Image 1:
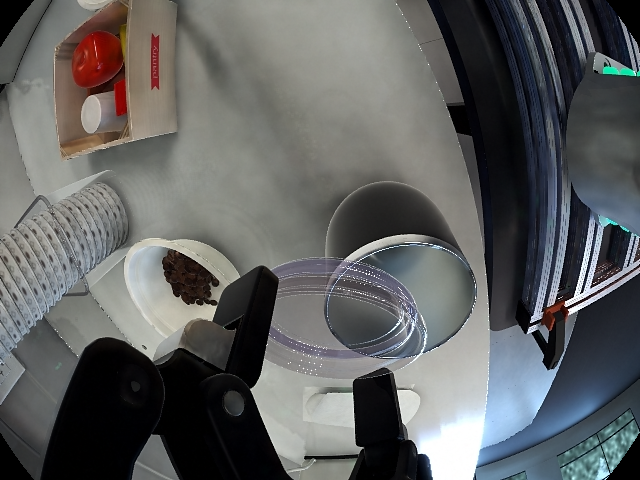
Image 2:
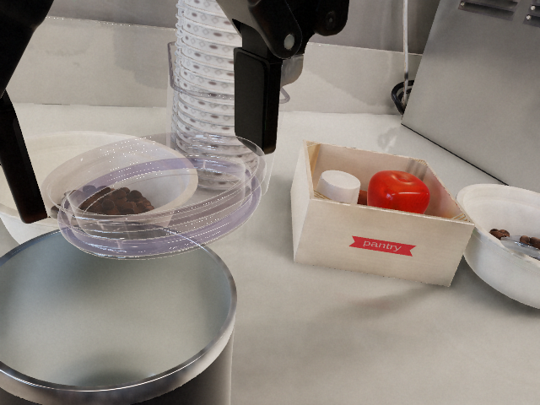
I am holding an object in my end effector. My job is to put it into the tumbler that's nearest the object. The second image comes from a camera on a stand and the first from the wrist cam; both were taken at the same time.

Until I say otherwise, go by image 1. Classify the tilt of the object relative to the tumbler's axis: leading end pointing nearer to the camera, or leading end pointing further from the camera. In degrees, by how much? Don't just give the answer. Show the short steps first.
Leading end at (332, 312)
10 mm back along its center line: (329, 332)
If it were straight, that would be at (330, 329)
The difference has a component of 3.7 px further from the camera
At about 1.65 px/mm, that's 3.7 / 1.65 = 2.2 mm
Its tail end leans asin(2.2 / 10) = 13° that way, so its leading end points nearer to the camera
So: 13° nearer
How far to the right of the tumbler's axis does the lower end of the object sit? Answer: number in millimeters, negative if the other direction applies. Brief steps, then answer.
Leading end at (332, 312), tumbler at (403, 312)
Gap along the axis ≈ 10.8 mm
Pushed straight in, it lands at (334, 297)
Its miss has a component of 68.2 px to the left
Scale that way ≈ 2.09 px/mm
Offset = 68.2 / 2.09 = 32.6 mm
So: -32.6
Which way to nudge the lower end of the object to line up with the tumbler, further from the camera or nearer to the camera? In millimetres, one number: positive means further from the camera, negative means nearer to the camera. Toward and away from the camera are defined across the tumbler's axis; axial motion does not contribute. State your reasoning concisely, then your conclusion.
Image 1: leading end at (332, 312), tumbler at (403, 312)
Image 2: leading end at (165, 208), tumbler at (114, 286)
Let g be the gap along the axis, d the offset away from image 1's camera, and s the offset to the right in image 1
s ≈ -32.7 mm
In image 1 it looks -5.8 mm out along the axis: 0.7 g + 0.7 d + 0.13 s = -5.8
In image 2 it looks 17.9 mm across the axis (right is positive): -0.99 d - 0.16 s = 17.9
Solving: g = 10.6 mm, d = -12.8 mm
So: 12.8
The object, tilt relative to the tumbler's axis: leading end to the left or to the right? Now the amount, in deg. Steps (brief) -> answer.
Leading end at (332, 312)
10 mm back along its center line: (329, 332)
If it were straight, that would be at (330, 329)
The difference has a component of 1.4 px to the left
At about 2.41 px/mm, that's 1.4 / 2.41 = 0.6 mm
Its tail end leans asin(0.6 / 10) = 3° that way, so its leading end points to the right
So: 3° right
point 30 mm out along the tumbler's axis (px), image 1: (411, 361)
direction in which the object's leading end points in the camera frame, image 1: [0.13, -0.65, 0.75]
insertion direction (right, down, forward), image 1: [0.12, -0.46, 0.88]
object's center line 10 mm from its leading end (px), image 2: (160, 184)
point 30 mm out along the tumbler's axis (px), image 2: (114, 204)
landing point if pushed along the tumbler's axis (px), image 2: (163, 232)
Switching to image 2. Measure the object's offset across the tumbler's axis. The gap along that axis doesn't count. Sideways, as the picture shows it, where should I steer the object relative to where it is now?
Further left
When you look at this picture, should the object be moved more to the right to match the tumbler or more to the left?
left
